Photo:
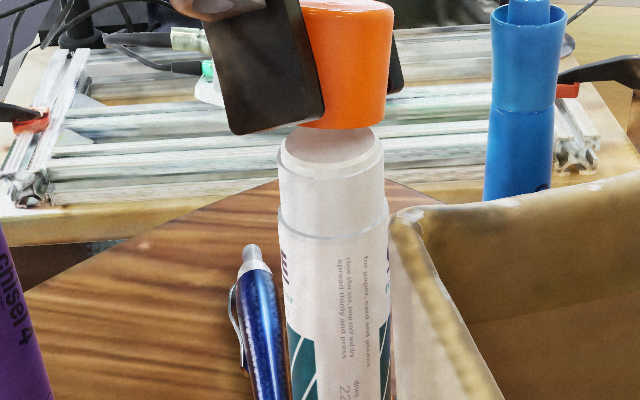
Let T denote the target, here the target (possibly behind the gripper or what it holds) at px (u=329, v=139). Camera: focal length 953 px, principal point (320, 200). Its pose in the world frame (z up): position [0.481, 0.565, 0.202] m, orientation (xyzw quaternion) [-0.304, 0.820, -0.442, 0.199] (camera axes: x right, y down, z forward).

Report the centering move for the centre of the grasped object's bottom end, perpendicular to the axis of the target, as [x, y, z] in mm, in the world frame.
[-2.5, 1.3, 0.0]
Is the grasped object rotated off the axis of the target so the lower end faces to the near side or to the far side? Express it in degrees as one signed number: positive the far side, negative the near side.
-13
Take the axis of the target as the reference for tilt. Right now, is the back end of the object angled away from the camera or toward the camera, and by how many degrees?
Away from the camera, 13 degrees
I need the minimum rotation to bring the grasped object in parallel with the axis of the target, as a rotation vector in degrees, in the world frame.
[-14, -4, 0]
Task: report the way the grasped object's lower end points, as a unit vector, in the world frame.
[-0.06, 0.25, -0.97]
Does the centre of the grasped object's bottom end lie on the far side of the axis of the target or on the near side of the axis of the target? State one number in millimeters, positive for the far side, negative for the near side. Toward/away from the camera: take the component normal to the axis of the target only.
2.6
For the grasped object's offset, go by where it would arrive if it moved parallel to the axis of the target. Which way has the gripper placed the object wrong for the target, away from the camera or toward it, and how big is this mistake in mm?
Away from the camera, 2.6 mm.
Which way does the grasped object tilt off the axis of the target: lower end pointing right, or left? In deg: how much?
left, 7°
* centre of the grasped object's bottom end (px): (324, 113)
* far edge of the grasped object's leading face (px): (321, 99)
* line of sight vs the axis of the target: 62°
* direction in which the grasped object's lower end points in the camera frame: [-0.06, 0.94, 0.33]
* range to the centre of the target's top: 21.9 cm
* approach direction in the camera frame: [0.06, 0.85, 0.53]
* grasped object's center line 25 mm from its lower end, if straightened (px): (317, 9)
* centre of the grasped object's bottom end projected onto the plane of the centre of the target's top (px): (325, 134)
